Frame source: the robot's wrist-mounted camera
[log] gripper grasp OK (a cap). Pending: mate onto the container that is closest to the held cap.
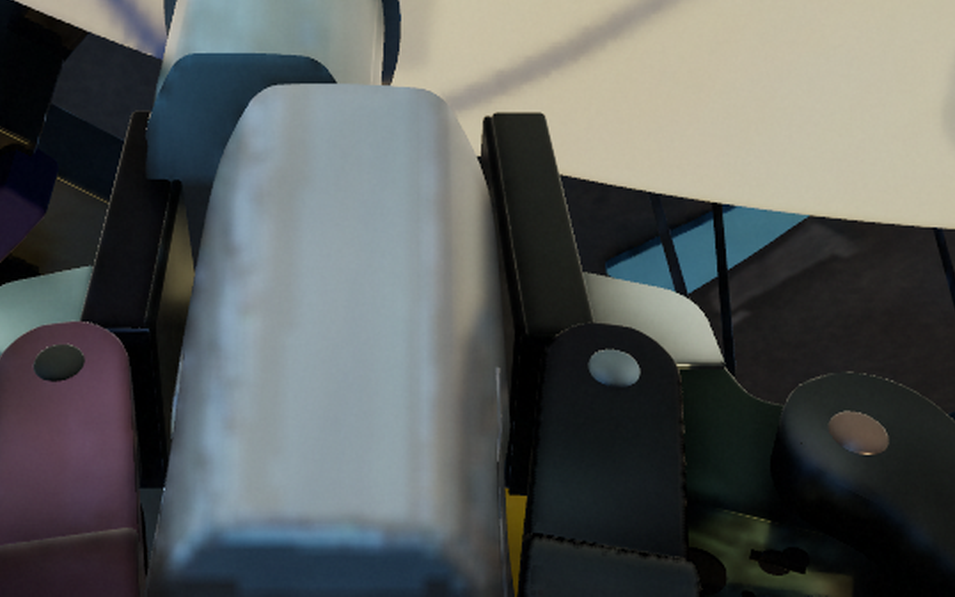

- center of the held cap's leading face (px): (350, 248)
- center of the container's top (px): (261, 189)
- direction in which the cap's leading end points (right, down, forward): [0.08, -0.64, 0.77]
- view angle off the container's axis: 49.3°

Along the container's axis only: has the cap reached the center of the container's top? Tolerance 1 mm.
no
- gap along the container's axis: 7.5 mm
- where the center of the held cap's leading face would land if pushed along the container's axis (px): (353, 193)
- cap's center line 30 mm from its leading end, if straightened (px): (333, 531)

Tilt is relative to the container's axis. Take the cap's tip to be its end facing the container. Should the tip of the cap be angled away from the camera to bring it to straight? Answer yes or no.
no

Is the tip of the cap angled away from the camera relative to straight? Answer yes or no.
yes

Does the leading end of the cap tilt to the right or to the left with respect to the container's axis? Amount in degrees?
right, 0.1°

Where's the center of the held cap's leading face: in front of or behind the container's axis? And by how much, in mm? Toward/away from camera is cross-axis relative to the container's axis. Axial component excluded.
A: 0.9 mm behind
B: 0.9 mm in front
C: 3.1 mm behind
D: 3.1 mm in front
B
